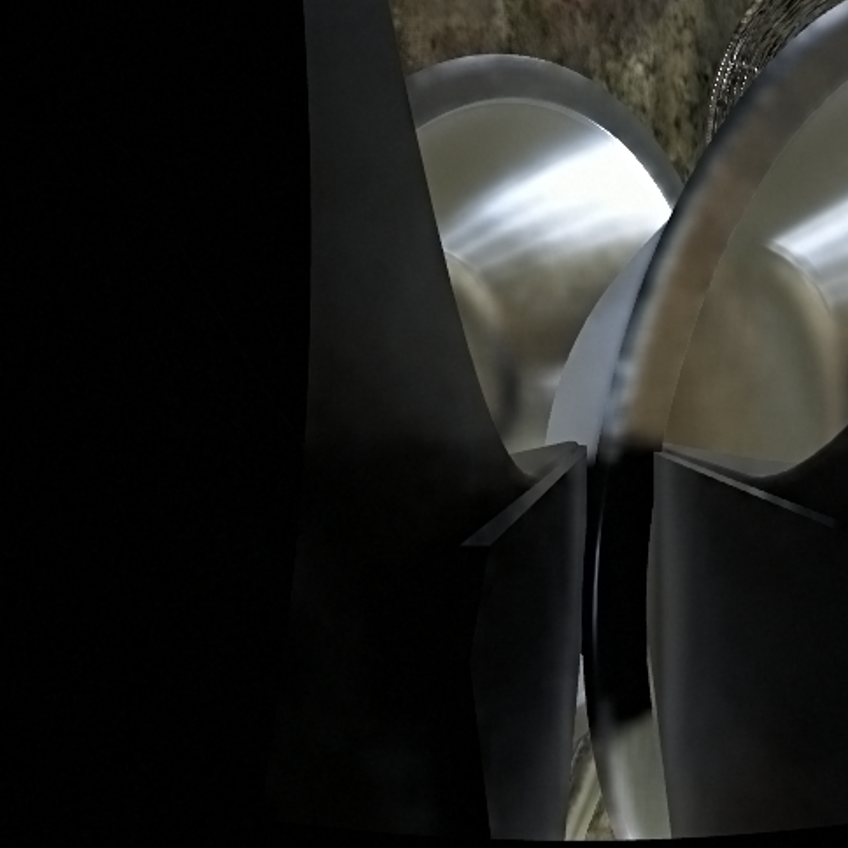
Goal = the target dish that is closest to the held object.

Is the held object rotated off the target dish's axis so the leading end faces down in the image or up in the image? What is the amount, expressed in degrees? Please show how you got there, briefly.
Leading end at (701,451)
10 mm back along its center line: (745,460)
If it were straight, that would be at (750,457)
The difference has a component of 3.1 px down in the image
At about 5.86 px/mm, that's 3.1 / 5.86 = 0.5 mm
Its back end leans asin(0.5 / 10) = 3° that way, so its leading end points up in the image
Final answer: Up, 3°
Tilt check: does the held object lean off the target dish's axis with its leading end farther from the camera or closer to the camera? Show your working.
Leading end at (701,451)
10 mm back along its center line: (745,460)
If it were straight, that would be at (750,457)
The difference has a component of 4.3 px closer to the camera
At about 2.86 px/mm, that's 4.3 / 2.86 = 1.5 mm
Its back end leans asin(1.5 / 10) = 9° that way, so its leading end points farther from the camera
Final answer: Farther
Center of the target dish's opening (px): (547,427)
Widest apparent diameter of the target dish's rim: 653 px
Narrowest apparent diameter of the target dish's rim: 434 px
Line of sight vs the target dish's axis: 50°
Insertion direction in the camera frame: [-0.80, -0.09, 0.59]
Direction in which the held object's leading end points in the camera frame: [-0.70, -0.13, 0.70]
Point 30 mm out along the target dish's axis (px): (672,443)
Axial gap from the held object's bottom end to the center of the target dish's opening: 36.8 mm
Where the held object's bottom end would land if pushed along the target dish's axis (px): (543,431)
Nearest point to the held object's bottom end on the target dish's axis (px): (704,447)
